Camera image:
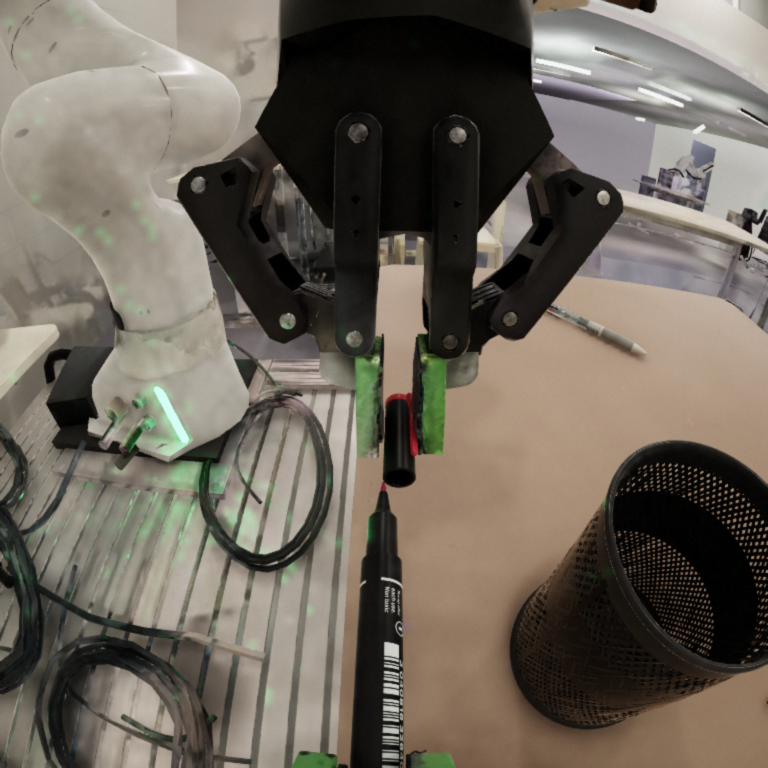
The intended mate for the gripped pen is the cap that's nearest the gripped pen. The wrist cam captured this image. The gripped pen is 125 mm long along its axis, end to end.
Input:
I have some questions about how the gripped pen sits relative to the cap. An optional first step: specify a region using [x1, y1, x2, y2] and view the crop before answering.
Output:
[350, 450, 460, 560]
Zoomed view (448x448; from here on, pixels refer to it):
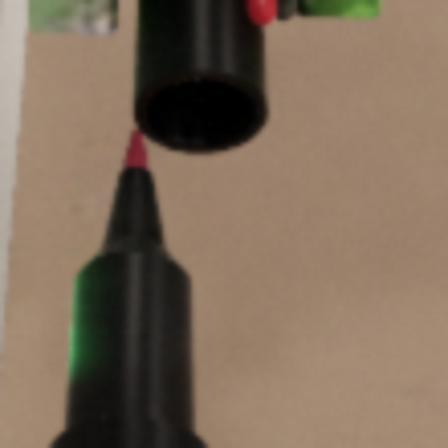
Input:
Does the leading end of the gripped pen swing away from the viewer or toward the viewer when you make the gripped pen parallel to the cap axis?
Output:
Toward
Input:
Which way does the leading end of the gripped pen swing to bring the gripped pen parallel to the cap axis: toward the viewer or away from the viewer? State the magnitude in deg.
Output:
7° toward
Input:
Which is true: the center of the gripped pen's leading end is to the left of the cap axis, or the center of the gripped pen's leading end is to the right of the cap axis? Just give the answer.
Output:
Left
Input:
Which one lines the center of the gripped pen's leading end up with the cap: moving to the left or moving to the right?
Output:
Right
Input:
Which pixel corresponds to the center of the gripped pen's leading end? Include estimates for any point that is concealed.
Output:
[136, 132]
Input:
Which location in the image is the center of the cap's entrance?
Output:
[200, 114]
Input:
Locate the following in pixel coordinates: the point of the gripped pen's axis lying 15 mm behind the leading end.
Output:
[133, 277]
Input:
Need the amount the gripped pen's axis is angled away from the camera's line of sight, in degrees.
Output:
45
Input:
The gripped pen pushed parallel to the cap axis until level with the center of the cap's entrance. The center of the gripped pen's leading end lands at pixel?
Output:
[137, 110]
